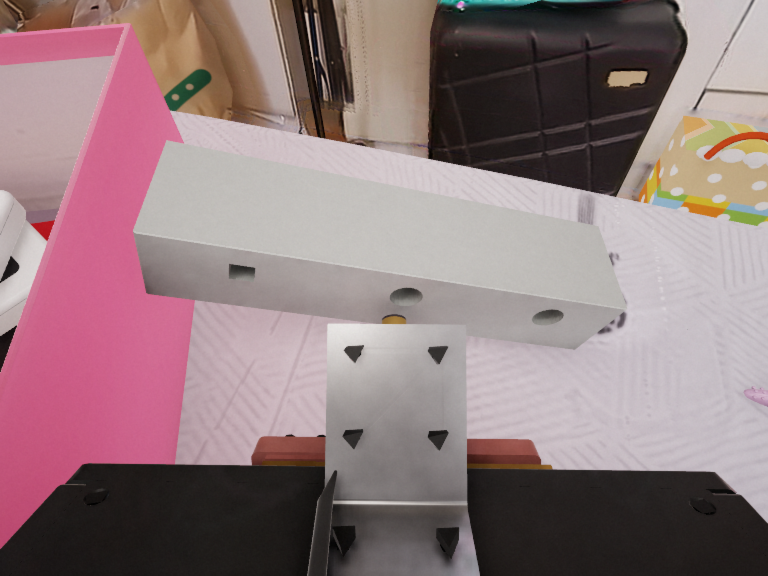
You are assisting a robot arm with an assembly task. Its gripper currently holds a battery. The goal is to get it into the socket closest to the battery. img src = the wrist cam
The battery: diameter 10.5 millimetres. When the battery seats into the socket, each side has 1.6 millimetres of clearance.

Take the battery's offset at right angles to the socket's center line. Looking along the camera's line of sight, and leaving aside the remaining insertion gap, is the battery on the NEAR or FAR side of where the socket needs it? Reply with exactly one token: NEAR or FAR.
FAR

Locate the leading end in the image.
(394, 319)

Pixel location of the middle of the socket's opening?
(406, 297)

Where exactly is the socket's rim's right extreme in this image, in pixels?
(422, 296)

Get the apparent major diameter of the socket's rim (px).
33

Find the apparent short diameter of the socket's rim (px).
18

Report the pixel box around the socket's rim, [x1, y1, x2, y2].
[389, 287, 422, 306]

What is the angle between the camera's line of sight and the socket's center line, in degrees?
56.5

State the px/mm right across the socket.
2.4

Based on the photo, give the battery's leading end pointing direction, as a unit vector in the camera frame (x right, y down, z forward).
[0.00, -0.85, 0.53]

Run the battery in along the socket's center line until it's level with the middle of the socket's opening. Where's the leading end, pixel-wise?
(393, 309)
